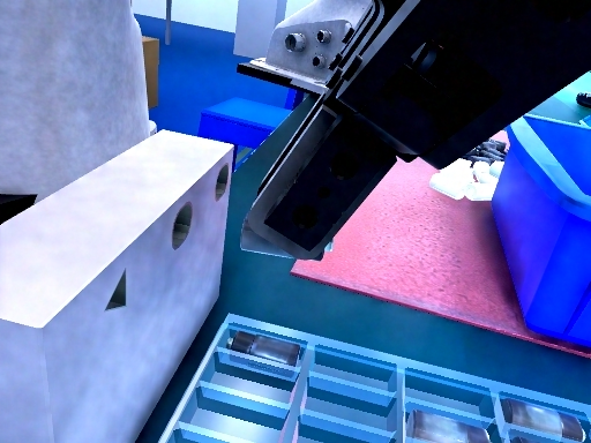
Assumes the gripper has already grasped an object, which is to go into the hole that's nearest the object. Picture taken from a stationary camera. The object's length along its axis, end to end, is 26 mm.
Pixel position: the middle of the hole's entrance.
(182, 225)
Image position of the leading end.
(244, 229)
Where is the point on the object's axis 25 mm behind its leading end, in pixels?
(328, 243)
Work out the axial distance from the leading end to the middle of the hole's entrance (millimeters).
17.7 mm
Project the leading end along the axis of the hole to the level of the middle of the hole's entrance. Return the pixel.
(186, 216)
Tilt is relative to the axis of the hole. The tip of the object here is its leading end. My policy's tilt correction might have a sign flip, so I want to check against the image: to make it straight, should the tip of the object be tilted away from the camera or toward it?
The tip should be tilted away from the camera.
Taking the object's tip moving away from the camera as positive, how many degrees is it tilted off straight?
-4°
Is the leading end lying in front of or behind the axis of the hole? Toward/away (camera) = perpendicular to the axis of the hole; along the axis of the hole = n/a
Behind
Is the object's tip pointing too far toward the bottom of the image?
Yes
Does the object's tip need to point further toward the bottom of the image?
No
